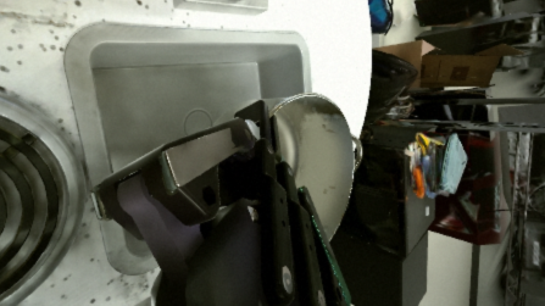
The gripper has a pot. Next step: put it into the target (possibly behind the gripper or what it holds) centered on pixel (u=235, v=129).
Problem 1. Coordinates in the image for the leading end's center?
(249,166)
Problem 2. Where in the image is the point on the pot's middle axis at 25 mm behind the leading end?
(269,173)
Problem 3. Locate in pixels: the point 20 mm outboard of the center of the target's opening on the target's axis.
(248,130)
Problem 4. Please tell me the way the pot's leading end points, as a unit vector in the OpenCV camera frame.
[-0.61, -0.12, 0.78]
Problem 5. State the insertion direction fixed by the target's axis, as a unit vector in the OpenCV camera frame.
[-0.63, -0.07, 0.77]
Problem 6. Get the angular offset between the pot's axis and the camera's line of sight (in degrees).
42.9
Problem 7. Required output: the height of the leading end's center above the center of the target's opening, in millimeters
25.1
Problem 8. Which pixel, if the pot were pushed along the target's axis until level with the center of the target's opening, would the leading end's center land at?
(231,162)
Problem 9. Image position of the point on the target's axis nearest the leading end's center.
(252,131)
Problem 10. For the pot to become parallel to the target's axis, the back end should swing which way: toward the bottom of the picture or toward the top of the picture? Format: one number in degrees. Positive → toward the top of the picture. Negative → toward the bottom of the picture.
+3.0
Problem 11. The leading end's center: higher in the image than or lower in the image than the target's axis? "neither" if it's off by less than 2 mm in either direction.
Lower
